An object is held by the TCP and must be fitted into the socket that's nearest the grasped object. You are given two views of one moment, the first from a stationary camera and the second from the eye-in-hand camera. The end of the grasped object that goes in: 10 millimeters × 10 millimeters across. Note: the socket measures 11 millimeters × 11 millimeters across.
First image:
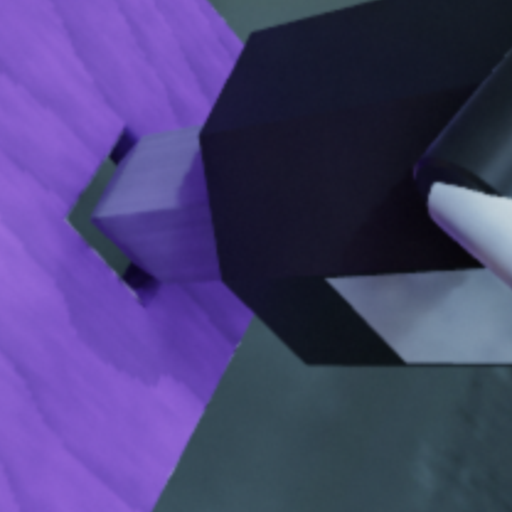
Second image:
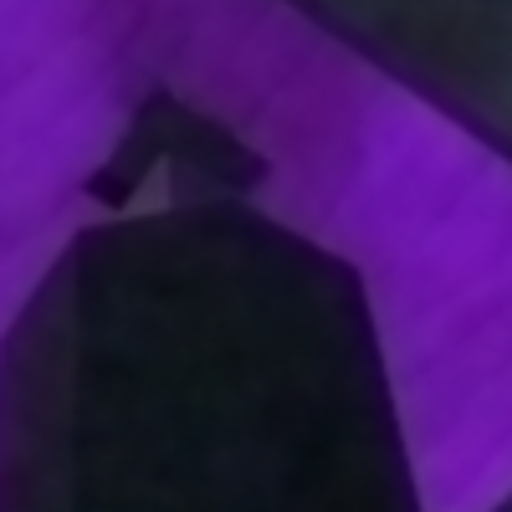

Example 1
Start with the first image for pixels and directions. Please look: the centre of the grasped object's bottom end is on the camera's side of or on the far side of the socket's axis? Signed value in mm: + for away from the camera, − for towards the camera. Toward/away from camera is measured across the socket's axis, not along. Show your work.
The first image: leading end at [127, 212], socket at [136, 213]
The second image: leading end at [179, 202], socket at [177, 176]
Let g be the gap along the axis, d the offset away from the first image's camera, and s the offset downward in the first image
s ≈ -0.2 mm
In the first image it looks -0.8 mm out along the axis: 0.64 g + 0.77 d = -0.8
In the second image it looks 2.2 mm out along the axis: 0.5 g - 0.86 d - 0.1 s = 2.2
Solving: g = 1.1 mm, d = -1.9 mm
Answer: -1.9

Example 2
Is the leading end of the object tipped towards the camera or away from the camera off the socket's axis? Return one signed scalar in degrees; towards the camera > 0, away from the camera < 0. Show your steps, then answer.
If it were straight, the object would be seen about 39° from end-on
It's seen about 41° from end-on
Its rear end leans 41 - 39 = 2° away from the camera, so its leading end points towards the camera
Answer: +2

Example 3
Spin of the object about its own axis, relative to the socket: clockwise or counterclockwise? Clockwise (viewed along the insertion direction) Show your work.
Across its leading end, its midline runs from [109, 247] to [145, 179]
Matched to the socket, that would run from [107, 245] to [147, 181]
So it's rolled about 4° counterclockwise
Answer: Counterclockwise

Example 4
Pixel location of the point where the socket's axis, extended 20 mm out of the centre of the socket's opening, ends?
[284, 192]

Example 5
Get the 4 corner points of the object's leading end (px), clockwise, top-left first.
[118, 152], [171, 205], [136, 274], [81, 220]

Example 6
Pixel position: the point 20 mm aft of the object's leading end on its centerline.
[283, 192]

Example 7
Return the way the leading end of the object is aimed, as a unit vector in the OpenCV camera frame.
[-0.66, 0.22, 0.72]

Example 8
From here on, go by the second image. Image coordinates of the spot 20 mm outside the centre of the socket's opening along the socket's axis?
[187, 311]

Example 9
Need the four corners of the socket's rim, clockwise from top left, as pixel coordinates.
[164, 90], [274, 163], [189, 258], [80, 189]

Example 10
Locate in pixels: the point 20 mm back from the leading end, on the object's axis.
[190, 333]

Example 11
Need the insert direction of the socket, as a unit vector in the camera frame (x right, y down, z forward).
[-0.11, -0.46, 0.88]

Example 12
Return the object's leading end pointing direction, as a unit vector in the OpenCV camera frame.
[-0.11, -0.43, 0.90]

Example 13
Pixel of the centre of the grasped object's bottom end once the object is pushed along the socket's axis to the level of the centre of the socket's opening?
[179, 196]

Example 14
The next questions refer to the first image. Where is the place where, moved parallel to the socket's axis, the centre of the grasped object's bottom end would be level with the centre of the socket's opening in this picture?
[120, 213]

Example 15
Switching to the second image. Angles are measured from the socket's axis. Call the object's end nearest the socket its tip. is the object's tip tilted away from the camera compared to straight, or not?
yes
